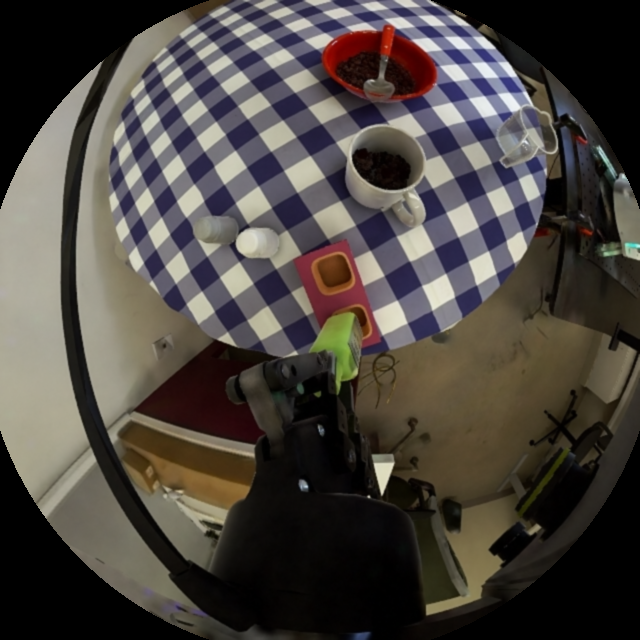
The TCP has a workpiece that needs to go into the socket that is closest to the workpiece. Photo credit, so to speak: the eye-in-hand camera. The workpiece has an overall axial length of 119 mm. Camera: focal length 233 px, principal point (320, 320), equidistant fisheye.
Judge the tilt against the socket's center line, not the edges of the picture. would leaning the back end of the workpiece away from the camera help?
no
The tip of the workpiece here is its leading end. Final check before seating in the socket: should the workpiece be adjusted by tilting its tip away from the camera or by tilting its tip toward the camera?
It should be adjusted by tilting its tip 4° away from the camera.
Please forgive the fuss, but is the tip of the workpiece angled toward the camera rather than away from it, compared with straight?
Yes
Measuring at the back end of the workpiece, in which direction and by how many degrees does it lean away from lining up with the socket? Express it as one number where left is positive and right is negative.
+8°
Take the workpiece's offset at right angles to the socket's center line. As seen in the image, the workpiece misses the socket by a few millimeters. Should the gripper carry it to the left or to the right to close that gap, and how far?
To the right, 9 mm
